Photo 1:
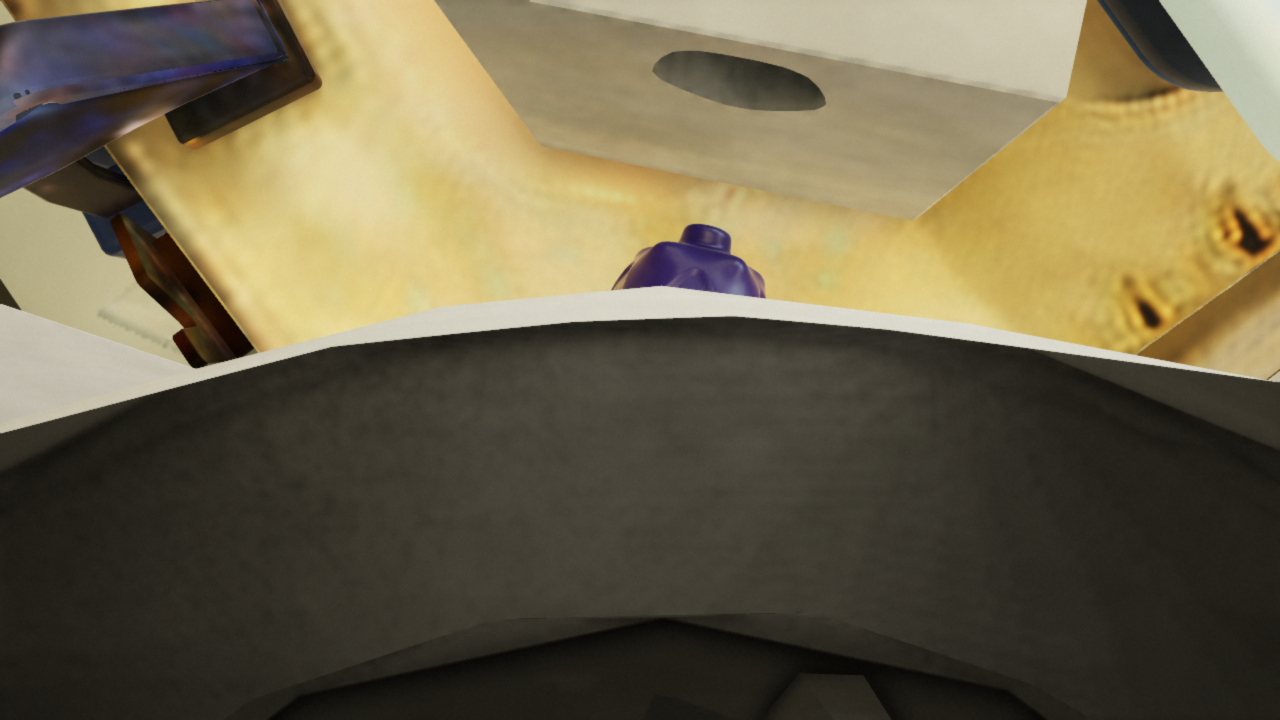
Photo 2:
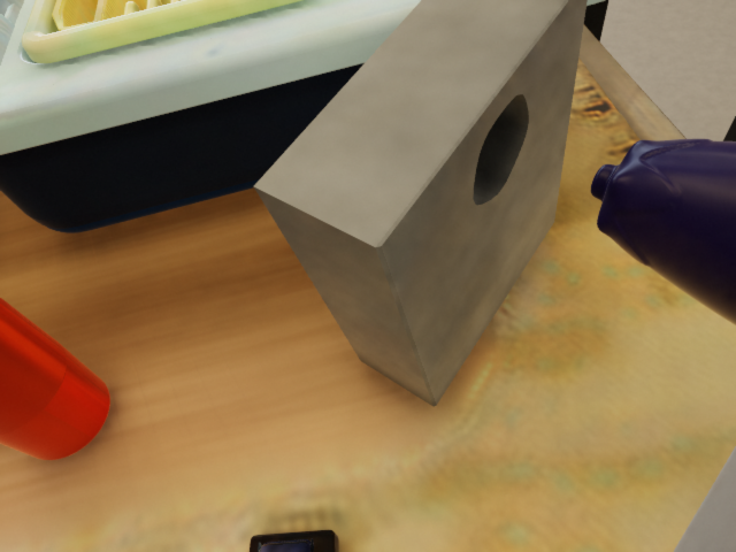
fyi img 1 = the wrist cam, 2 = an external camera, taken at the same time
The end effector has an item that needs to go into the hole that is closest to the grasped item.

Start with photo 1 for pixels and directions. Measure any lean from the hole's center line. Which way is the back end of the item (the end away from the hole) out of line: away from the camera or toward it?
Toward it

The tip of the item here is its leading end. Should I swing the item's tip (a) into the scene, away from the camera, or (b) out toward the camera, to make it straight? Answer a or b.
b

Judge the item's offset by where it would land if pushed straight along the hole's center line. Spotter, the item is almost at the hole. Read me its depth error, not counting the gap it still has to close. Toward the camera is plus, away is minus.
+2 mm

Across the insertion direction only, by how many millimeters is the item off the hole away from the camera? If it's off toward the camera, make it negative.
-2 mm
